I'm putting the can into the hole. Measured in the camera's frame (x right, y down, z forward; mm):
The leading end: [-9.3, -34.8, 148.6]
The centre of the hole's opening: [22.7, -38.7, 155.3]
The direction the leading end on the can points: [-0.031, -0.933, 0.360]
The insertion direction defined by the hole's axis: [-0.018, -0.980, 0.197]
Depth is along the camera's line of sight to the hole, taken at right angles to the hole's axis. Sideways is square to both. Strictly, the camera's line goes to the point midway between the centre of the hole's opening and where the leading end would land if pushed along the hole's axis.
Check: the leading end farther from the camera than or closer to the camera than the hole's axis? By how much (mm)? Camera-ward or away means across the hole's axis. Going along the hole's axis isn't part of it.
closer, 7.5 mm
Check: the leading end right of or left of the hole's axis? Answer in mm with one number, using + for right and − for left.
-31.7
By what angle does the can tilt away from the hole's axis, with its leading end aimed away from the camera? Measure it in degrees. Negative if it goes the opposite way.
10
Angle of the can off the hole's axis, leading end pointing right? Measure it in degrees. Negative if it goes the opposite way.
-1
